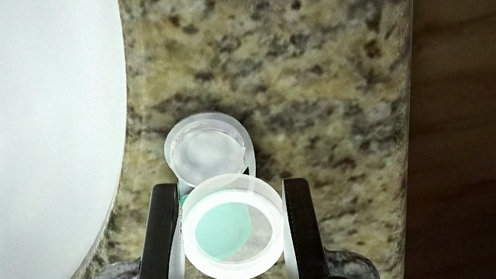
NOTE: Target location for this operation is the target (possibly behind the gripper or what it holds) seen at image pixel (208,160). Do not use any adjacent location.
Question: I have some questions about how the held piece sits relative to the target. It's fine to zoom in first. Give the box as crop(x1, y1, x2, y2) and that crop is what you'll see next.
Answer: crop(100, 19, 360, 279)
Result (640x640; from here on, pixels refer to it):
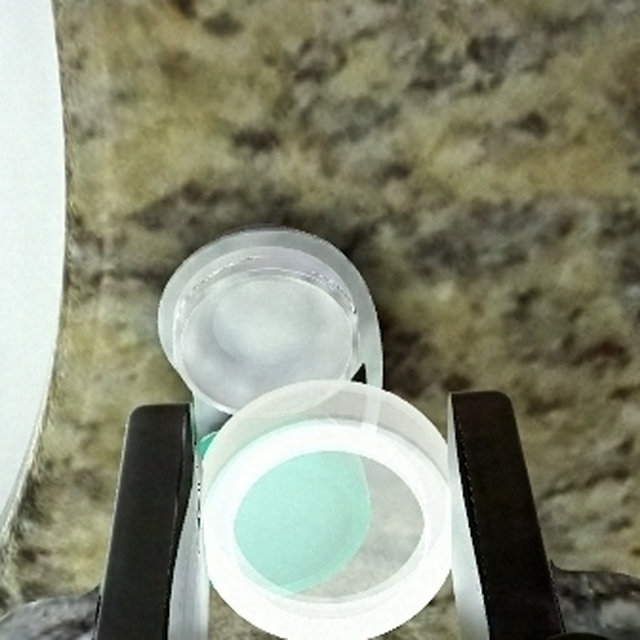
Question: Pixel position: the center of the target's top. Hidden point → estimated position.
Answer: (267, 347)
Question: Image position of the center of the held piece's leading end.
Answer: (328, 499)
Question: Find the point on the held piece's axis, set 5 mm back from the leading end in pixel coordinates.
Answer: (328, 520)
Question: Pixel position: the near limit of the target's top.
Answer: (257, 269)
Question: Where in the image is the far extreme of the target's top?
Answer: (276, 419)
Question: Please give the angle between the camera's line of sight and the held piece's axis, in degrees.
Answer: 29°
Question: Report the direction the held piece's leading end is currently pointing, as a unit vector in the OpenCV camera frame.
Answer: [-0.04, -0.35, 0.93]
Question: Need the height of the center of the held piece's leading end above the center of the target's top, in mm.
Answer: 36.9 mm
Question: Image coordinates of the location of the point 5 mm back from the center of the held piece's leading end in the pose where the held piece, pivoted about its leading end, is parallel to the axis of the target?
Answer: (331, 528)
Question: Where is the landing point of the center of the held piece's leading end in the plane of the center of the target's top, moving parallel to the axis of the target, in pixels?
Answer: (304, 320)
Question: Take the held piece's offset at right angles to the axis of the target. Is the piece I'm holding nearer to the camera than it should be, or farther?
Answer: It's nearer than it should be.
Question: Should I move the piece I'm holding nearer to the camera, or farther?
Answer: I should move it farther.
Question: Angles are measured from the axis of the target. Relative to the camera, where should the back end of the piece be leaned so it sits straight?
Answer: Away from the camera
